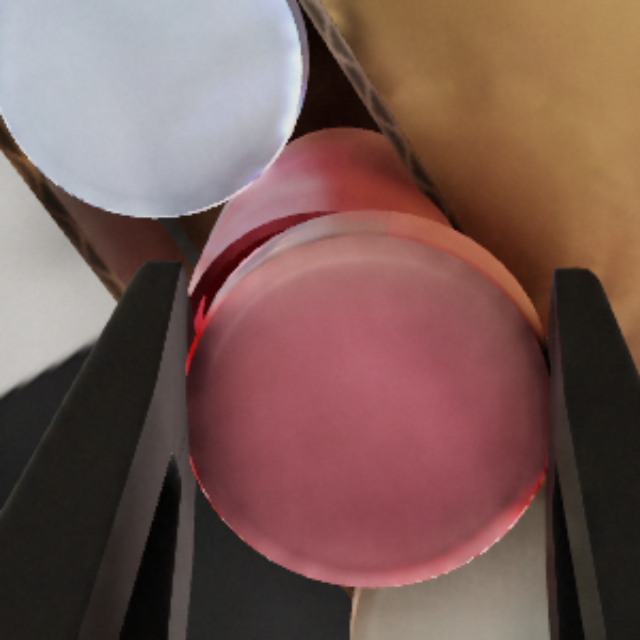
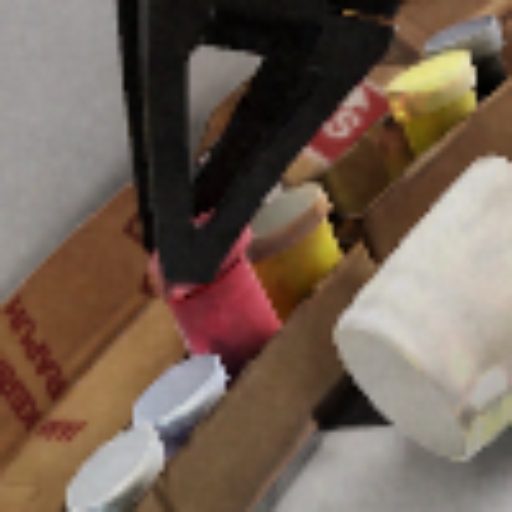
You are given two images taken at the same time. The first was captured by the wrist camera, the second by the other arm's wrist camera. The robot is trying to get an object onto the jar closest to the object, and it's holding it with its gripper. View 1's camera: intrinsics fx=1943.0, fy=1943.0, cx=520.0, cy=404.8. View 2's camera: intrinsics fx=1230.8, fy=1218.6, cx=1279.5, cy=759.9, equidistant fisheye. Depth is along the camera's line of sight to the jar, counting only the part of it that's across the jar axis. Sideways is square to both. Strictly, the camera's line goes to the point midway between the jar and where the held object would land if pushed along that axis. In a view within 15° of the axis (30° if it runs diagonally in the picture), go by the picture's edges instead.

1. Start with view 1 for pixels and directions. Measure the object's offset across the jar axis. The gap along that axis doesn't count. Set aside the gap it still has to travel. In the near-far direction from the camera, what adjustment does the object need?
Move it nearer the camera.
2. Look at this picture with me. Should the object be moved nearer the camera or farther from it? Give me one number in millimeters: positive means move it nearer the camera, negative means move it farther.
+1.7 mm
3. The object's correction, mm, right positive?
-4.2 mm
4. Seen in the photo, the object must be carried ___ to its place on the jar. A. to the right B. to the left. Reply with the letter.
B
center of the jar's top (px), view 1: [327, 355]
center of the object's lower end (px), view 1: [373, 385]
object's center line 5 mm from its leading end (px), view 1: [371, 402]
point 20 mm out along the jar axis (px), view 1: [315, 431]
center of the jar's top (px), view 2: [203, 275]
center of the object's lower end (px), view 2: [205, 263]
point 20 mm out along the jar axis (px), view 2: [174, 214]
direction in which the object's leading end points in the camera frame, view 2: [-0.05, 0.57, 0.82]
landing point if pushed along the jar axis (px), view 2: [207, 267]
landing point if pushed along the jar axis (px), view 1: [374, 379]
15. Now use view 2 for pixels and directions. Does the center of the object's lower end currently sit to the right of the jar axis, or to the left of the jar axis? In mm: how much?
right, 1.9 mm
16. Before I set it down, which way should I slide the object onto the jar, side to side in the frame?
Left
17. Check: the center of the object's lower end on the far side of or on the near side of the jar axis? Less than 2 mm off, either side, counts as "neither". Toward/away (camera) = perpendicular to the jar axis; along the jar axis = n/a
far side
